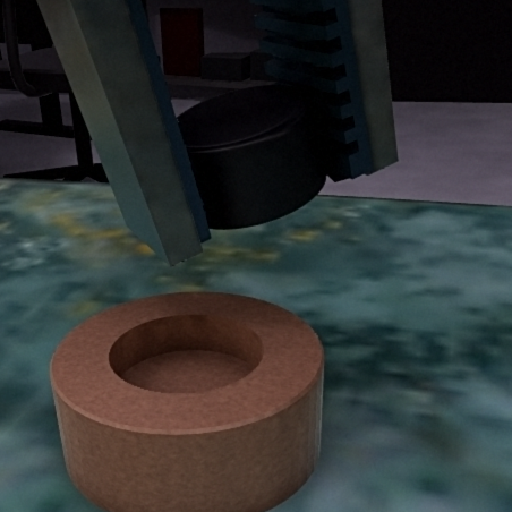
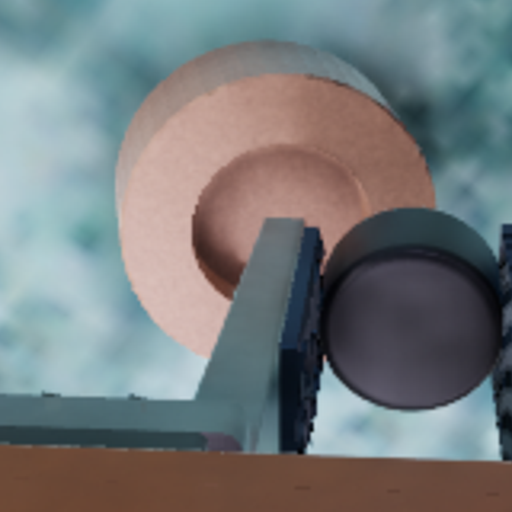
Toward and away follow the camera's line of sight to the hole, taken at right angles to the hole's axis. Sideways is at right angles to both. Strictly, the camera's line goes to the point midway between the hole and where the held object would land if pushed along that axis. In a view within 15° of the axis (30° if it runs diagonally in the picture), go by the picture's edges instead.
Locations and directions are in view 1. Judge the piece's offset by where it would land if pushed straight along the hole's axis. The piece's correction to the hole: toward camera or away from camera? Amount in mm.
Toward camera, 6.7 mm.

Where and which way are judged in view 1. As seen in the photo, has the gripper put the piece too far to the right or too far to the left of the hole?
It has put it too far to the right.

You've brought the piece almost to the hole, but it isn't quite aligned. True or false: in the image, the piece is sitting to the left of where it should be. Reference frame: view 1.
False

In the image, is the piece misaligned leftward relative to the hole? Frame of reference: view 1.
No

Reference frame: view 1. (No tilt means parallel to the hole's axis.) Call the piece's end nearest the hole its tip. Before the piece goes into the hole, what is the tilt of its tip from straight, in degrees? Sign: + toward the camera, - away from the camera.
-7°

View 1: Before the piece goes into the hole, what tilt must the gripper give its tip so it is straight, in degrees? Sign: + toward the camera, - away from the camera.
+7°

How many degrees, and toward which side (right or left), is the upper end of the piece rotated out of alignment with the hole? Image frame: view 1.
12° to the left

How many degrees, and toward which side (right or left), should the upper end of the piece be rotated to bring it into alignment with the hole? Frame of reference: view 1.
12° to the right

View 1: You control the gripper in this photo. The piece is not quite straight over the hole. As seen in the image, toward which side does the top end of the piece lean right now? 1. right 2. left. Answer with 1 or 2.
2
